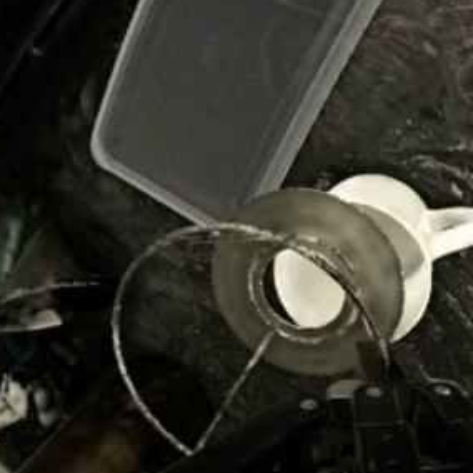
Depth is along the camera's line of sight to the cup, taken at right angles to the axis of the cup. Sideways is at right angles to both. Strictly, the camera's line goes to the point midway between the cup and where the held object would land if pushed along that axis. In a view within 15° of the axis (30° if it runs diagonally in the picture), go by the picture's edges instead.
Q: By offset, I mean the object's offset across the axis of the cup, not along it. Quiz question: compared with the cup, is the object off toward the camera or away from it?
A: Away from it

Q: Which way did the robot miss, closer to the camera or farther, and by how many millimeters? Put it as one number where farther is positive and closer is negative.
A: +15 mm

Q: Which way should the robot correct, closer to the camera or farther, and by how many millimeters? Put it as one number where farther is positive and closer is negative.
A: -15 mm

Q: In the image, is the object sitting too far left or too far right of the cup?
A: Left
